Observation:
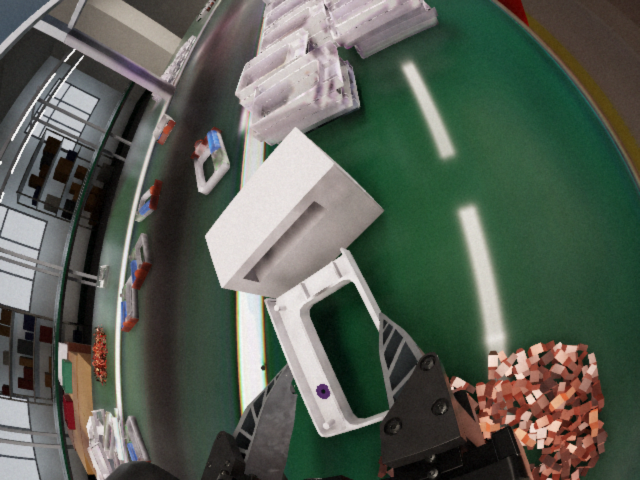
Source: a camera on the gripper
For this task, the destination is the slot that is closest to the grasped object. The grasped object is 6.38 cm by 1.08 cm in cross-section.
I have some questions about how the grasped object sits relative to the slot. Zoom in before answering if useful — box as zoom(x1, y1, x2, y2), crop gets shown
zoom(170, 110, 540, 480)
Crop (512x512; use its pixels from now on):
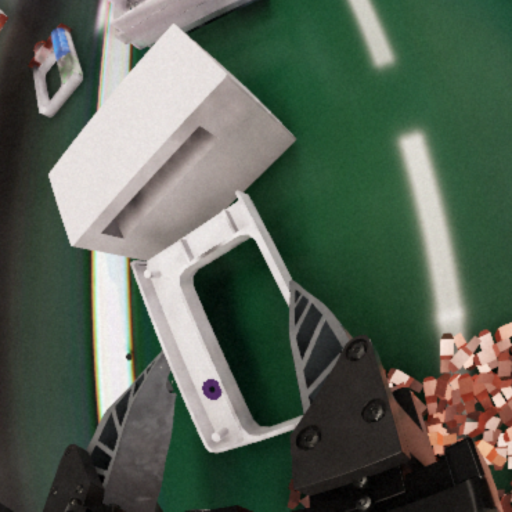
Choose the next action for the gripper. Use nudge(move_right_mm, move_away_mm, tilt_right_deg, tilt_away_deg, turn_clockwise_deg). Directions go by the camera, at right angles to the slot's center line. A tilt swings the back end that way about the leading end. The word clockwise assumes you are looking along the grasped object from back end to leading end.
nudge(-1.2, -13.2, 7, -9, -1)
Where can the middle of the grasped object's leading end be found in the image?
(186, 231)
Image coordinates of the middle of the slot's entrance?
(158, 187)
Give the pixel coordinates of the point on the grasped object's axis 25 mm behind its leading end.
(208, 281)
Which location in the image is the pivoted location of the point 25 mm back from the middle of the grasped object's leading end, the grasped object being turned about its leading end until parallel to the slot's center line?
(212, 275)
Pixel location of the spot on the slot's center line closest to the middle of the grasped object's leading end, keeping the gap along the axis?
(176, 218)
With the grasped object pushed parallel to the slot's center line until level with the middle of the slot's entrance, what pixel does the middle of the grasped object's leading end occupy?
(168, 201)
